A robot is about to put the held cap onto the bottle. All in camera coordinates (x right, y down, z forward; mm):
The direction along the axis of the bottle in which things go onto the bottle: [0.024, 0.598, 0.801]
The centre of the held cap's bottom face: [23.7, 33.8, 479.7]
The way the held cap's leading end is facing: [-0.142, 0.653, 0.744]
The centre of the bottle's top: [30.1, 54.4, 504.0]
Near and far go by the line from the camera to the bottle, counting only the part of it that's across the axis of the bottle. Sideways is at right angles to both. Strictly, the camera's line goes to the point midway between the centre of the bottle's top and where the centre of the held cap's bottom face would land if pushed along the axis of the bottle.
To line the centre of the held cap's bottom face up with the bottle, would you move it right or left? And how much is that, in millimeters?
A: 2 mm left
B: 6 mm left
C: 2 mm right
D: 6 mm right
D
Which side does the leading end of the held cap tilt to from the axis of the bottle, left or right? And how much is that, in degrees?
Left, 9°
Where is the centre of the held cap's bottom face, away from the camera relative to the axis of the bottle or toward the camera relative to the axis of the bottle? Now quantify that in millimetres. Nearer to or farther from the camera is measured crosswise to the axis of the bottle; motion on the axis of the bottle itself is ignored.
Away, 2 mm
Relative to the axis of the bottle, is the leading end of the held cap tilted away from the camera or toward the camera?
Toward
